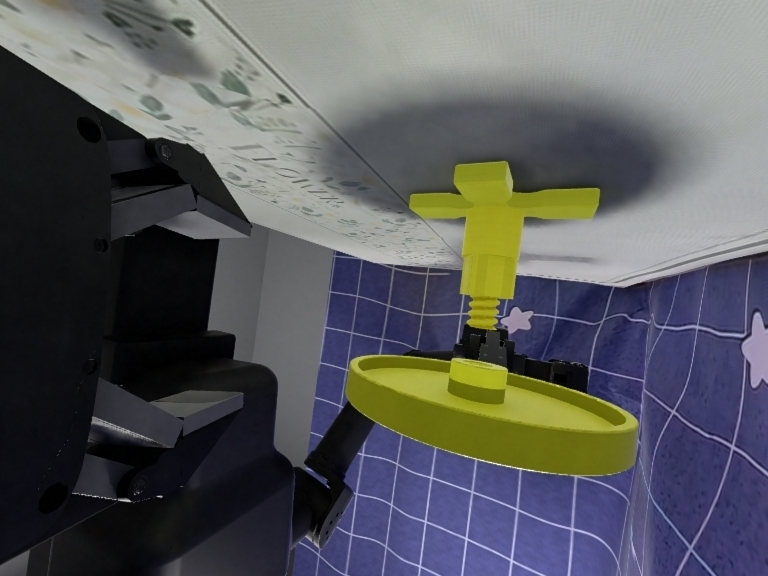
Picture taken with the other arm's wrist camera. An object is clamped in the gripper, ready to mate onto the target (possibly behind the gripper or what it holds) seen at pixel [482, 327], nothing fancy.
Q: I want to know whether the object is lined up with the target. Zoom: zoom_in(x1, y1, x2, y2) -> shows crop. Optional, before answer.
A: zoom_in(430, 310, 580, 460)
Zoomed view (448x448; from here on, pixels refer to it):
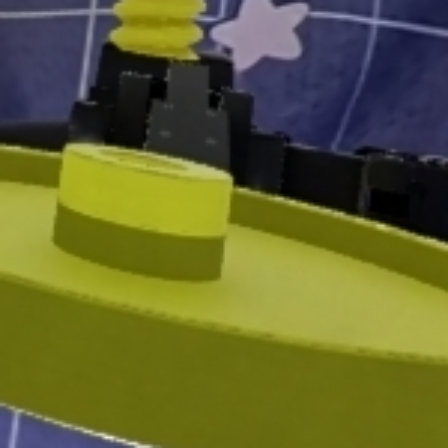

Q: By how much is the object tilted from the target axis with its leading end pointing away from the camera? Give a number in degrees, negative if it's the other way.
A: 3

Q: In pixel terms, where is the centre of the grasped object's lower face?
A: (146, 160)

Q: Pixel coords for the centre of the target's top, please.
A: (157, 53)

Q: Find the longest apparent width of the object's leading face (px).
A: 171

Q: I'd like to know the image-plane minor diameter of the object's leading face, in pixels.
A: 17

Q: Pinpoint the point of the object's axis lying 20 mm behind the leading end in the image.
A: (136, 239)

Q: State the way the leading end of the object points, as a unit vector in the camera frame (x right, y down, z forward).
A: [0.15, -0.99, 0.07]

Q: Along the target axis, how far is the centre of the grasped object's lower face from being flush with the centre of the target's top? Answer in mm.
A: 27.4 mm

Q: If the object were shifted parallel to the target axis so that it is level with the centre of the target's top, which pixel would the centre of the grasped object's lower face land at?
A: (159, 52)
